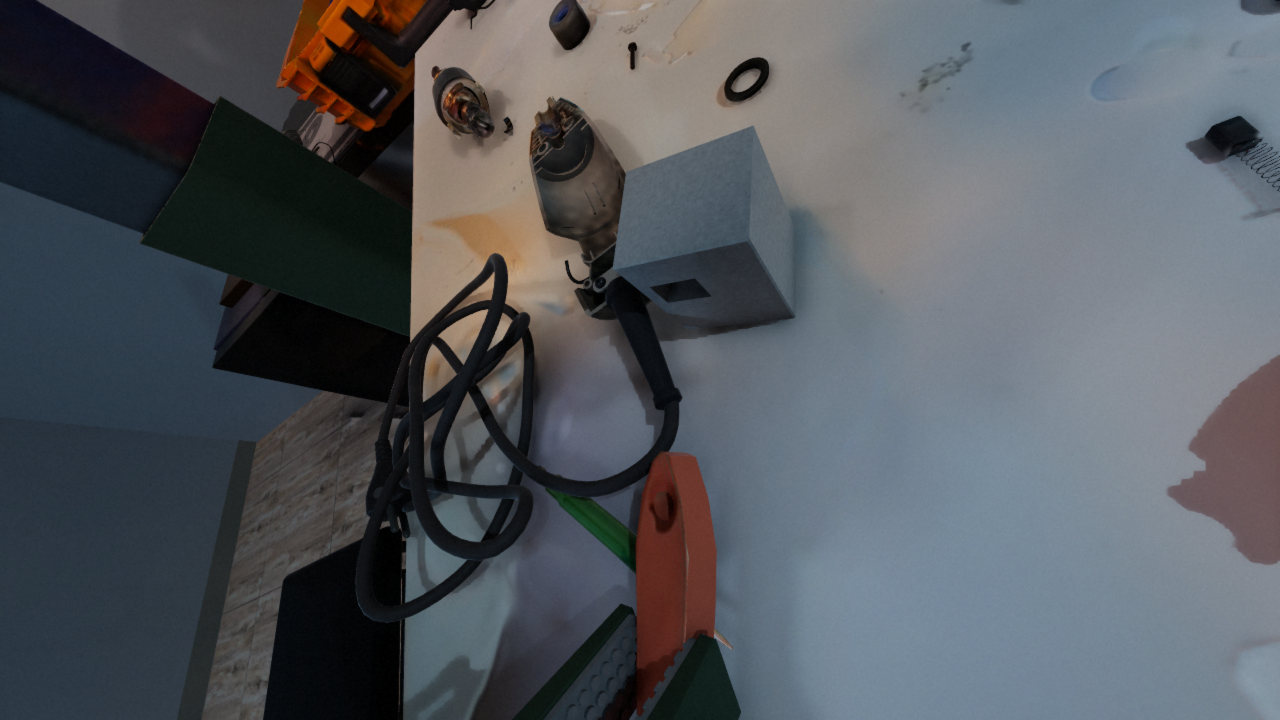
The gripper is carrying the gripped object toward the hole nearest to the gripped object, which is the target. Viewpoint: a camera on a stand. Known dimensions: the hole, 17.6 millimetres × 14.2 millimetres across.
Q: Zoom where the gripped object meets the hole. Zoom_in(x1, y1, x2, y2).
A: zoom_in(460, 130, 980, 650)
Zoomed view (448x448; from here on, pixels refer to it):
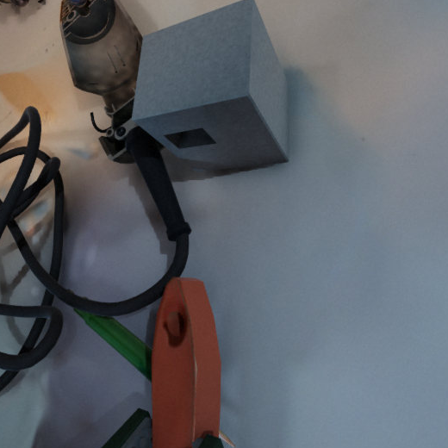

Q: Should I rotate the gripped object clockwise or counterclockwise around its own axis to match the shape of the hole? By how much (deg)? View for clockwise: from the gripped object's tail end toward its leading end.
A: clockwise, 12°

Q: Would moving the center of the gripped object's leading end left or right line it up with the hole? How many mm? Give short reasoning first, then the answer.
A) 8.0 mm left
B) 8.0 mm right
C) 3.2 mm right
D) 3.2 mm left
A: Leading end at (186, 277), hole at (190, 139)
Gap along the axis ≈ 55.2 mm
Pushed straight in, it lands at (198, 137)
Its miss has a component of 7.9 px right
Scale that way ≈ 2.49 px/mm
Offset = 7.9 / 2.49 = 3.2 mm
So: D

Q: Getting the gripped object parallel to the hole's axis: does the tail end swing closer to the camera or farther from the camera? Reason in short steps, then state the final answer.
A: Leading end at (186, 277)
50 mm back along its center line: (180, 433)
If it were straight, that would be at (173, 437)
The difference has a component of 4.3 px farther from the camera
At about 1.12 px/mm, that's 4.3 / 1.12 = 3.8 mm
Its tail end leans asin(3.8 / 50) = 4° that way, so its leading end points closer to the camera
So: closer

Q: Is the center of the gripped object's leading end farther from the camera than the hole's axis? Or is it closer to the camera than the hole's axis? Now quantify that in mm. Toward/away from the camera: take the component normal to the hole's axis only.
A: closer, 2.3 mm

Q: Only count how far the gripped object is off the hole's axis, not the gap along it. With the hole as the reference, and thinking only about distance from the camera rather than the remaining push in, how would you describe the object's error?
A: Closer to the camera than the target

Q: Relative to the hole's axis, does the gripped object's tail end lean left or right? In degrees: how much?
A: right, 2°
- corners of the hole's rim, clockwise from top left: (162, 134), (202, 127), (216, 143), (179, 148)
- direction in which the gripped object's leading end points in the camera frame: [0.06, -0.98, 0.20]
